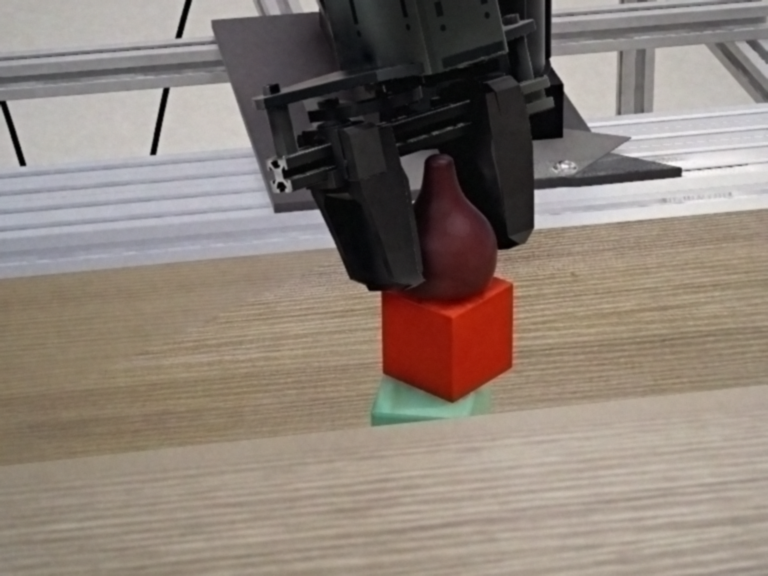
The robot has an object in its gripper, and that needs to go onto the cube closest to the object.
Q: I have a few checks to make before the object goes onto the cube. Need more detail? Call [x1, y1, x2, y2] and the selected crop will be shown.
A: [310, 40, 610, 340]
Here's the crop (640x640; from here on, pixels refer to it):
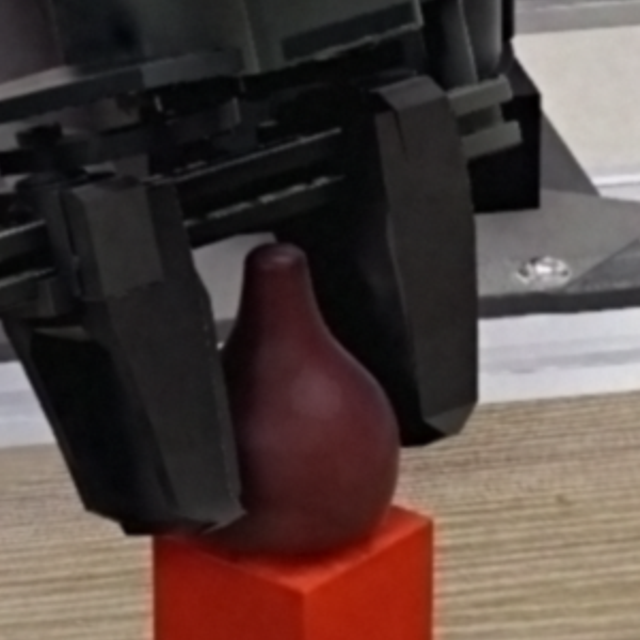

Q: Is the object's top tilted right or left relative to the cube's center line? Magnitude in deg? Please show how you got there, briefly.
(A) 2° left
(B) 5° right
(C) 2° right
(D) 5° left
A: Lower end at (286, 515)
30 mm back along its center line: (277, 313)
If it were straight, that would be at (285, 318)
The difference has a component of 7.7 px left
At about 7.31 px/mm, that's 7.7 / 7.31 = 1.1 mm
Its top leans asin(1.1 / 30) = 2° that way, so its lower end points right
Answer: A

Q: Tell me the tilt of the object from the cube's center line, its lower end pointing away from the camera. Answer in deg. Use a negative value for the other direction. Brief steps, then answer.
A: If it were straight, the object would be seen about 64° from end-on
It's seen about 67° from end-on
Its top leans 67 - 64 = 3° away from the camera, so its lower end points toward the camera
Answer: -3
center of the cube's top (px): (290, 524)
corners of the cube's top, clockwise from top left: (144, 532), (277, 461), (436, 516), (305, 590)
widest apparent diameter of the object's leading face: 207 px
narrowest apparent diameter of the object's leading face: 79 px
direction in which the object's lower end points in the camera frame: [0.05, 0.92, 0.38]
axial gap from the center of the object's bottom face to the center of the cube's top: 1.6 mm
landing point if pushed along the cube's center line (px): (286, 525)
